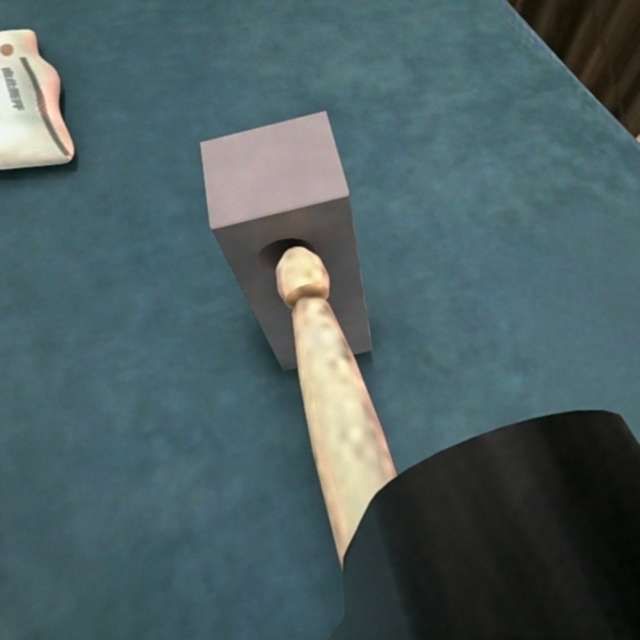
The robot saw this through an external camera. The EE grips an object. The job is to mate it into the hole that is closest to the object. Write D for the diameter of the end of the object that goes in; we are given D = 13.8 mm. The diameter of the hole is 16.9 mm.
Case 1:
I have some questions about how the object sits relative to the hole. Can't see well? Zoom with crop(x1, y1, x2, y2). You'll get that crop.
crop(150, 140, 450, 440)
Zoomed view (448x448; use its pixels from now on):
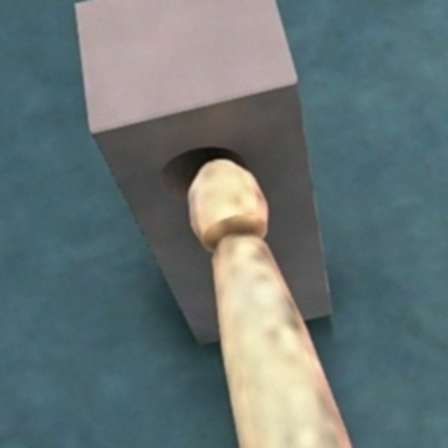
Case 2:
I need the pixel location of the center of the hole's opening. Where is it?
(203, 175)
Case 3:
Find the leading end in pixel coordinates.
(215, 165)
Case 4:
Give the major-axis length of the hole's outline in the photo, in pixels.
89
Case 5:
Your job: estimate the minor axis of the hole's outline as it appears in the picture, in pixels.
53
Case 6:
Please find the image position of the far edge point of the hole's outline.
(208, 200)
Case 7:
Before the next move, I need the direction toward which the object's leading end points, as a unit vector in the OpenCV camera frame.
[-0.24, -0.82, 0.52]
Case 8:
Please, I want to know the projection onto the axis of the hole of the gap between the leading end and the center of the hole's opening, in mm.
2.1
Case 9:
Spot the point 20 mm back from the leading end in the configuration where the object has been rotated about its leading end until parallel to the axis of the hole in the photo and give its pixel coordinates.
(234, 256)
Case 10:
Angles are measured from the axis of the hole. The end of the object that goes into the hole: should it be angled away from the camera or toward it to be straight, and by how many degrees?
Toward the camera, 2°
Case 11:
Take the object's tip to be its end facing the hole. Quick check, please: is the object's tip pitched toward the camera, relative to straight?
No
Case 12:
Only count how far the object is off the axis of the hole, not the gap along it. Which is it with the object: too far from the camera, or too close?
Too close to the camera, 5.2 mm.
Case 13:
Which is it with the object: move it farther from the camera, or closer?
Move it farther from the camera, 5.2 mm.
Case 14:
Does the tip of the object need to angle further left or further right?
Further right
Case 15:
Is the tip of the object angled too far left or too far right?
Too far left
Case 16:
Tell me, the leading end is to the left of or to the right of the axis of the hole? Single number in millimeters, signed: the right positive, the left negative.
2.5
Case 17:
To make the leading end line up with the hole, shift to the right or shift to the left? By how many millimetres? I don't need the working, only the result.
2.5 mm left
